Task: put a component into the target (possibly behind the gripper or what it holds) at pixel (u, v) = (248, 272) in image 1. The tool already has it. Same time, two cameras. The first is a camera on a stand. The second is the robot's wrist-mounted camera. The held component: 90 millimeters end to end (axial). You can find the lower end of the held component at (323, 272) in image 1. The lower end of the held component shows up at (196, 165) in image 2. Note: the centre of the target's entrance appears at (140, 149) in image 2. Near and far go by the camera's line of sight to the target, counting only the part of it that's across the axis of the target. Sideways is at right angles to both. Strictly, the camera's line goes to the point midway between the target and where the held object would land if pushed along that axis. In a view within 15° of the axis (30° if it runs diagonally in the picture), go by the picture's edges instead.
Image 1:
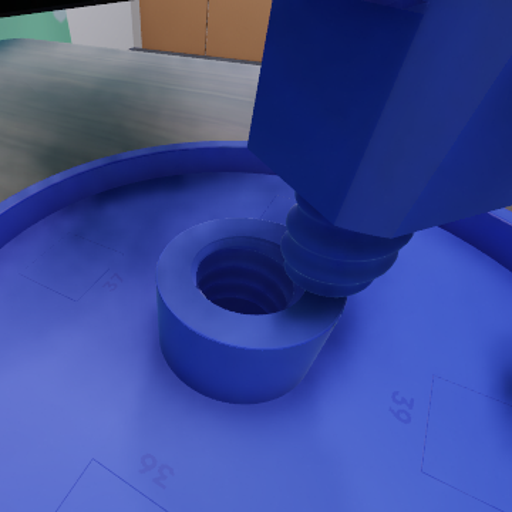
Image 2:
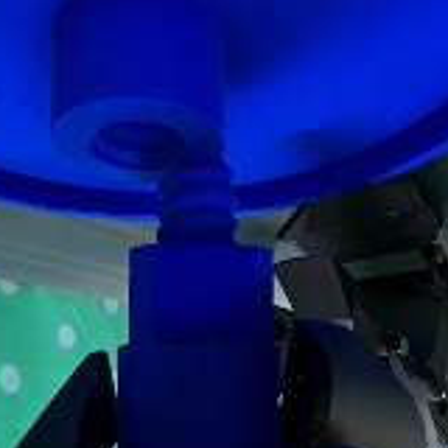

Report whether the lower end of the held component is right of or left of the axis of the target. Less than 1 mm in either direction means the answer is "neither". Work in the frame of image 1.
right
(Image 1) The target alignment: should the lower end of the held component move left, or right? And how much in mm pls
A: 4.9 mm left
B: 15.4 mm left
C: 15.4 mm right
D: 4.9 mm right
B
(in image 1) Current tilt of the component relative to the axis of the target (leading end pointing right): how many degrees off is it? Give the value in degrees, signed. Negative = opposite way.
-1
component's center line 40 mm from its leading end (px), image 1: (424, 62)
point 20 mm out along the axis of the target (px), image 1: (266, 195)
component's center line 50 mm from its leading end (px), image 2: (197, 349)
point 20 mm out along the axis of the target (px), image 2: (139, 227)
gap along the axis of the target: 0.7 mm
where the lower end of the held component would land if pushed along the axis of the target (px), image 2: (196, 162)
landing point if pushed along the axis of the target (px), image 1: (322, 274)
